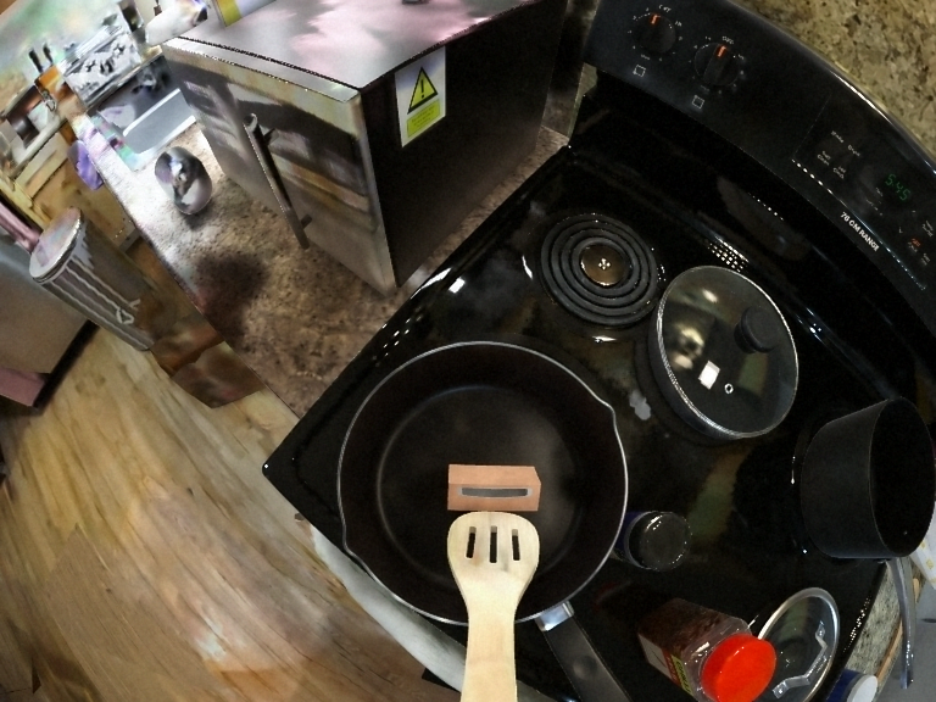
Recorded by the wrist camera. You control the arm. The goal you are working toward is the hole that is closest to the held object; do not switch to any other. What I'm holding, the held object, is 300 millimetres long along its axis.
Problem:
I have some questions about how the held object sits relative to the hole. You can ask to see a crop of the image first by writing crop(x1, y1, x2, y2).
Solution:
crop(340, 402, 640, 702)
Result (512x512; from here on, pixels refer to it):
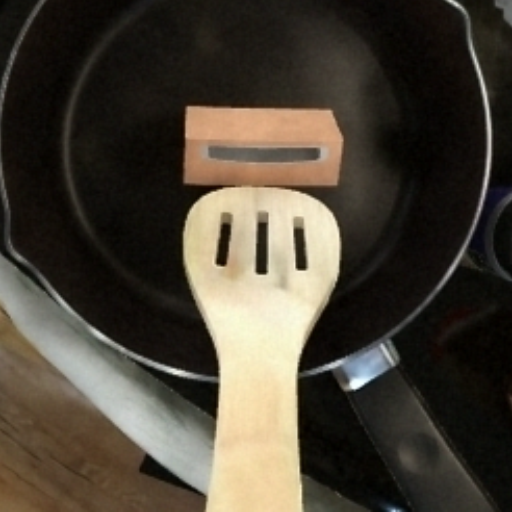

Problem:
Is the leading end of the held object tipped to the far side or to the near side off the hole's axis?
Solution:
Far side

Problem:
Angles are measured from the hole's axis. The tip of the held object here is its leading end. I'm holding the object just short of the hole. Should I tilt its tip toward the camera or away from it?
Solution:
Toward the camera.
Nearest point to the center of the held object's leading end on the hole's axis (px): (264, 156)
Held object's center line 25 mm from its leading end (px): (263, 219)

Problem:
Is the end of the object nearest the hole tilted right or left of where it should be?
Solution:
right

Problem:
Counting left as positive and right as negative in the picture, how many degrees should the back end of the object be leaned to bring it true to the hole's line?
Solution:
-4°
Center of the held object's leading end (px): (263, 191)
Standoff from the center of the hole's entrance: 1 mm
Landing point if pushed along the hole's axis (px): (263, 190)

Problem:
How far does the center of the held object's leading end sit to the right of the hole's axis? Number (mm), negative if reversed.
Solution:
-3

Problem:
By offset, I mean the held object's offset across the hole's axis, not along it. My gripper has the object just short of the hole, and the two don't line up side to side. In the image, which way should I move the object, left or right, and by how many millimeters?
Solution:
Right, 3 mm
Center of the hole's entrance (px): (264, 155)

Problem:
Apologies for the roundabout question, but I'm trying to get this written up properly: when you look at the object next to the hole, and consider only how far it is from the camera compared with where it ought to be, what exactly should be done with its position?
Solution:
Move it closer to the camera
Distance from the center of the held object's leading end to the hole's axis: 18 mm
